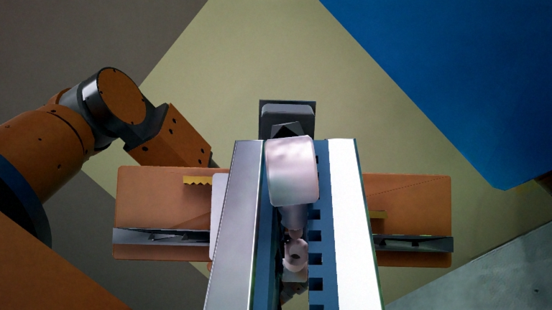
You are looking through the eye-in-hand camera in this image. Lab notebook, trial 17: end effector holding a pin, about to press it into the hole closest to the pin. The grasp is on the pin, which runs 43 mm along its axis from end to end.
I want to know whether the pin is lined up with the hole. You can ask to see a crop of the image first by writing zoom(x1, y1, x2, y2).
zoom(250, 200, 350, 300)
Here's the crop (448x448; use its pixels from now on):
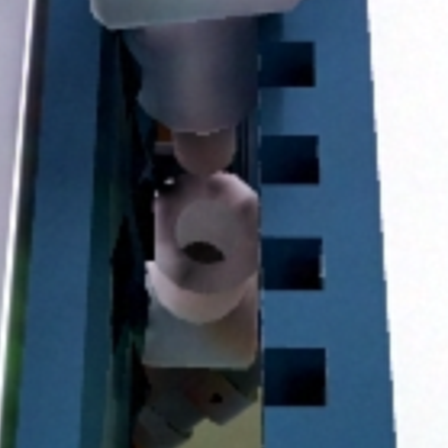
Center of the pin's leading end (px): [204, 146]
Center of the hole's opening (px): [207, 231]
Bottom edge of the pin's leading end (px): [205, 178]
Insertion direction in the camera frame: [-0.03, 0.31, 0.95]
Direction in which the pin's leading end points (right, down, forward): [0.06, 0.41, 0.91]
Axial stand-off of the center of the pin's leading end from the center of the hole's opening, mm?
Unclear when looking along the axis: probably 0 to 5 mm. A look from the side would settle it.
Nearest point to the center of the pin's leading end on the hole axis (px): [211, 226]
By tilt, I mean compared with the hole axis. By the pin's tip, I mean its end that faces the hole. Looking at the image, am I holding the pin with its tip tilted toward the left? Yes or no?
No
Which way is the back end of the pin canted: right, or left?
It's canted left.
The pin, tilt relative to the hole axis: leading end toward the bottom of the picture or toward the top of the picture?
Down
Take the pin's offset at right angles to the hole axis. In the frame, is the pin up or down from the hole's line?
It's up from the line in the frame.
